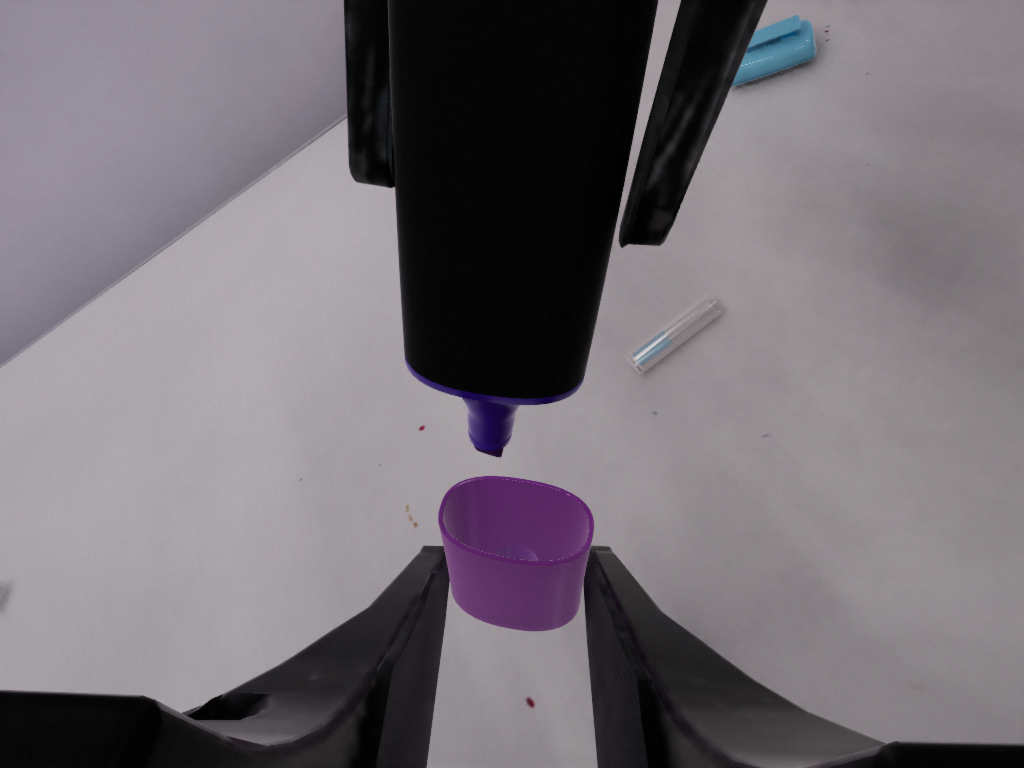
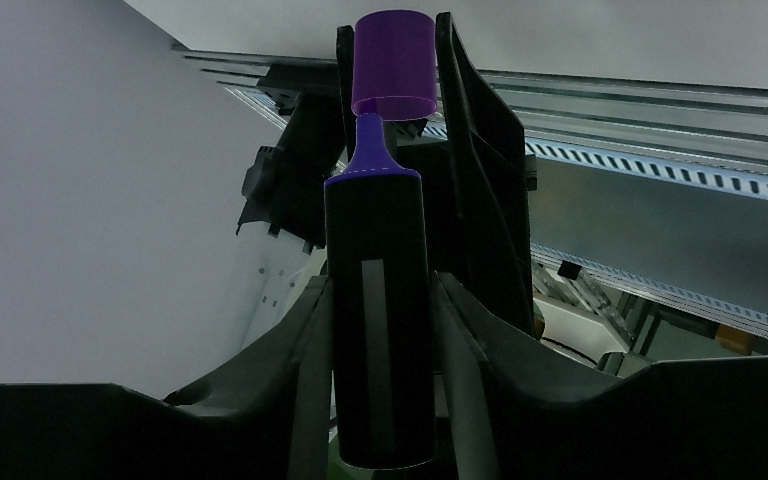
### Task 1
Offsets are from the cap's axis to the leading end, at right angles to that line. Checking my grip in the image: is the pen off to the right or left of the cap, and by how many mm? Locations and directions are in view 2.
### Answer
Left, 8 mm
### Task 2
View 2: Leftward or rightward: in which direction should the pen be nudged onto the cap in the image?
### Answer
Rightward
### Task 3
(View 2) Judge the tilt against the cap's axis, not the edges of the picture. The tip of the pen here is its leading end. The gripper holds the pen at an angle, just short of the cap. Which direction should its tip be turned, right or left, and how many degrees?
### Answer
Right, 4 degrees
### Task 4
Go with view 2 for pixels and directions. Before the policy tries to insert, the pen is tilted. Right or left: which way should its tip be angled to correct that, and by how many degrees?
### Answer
Right, 4 degrees
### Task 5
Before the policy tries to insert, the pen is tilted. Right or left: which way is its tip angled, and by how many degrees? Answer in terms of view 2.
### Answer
Left, 4 degrees
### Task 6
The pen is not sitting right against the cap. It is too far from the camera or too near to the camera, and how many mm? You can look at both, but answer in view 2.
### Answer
Too near to the camera, by 10 mm.
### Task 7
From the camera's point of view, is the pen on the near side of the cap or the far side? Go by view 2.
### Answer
The near side.
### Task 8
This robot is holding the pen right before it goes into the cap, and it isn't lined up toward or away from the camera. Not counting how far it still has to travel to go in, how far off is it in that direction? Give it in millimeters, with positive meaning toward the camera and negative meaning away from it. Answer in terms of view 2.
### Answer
+10 mm
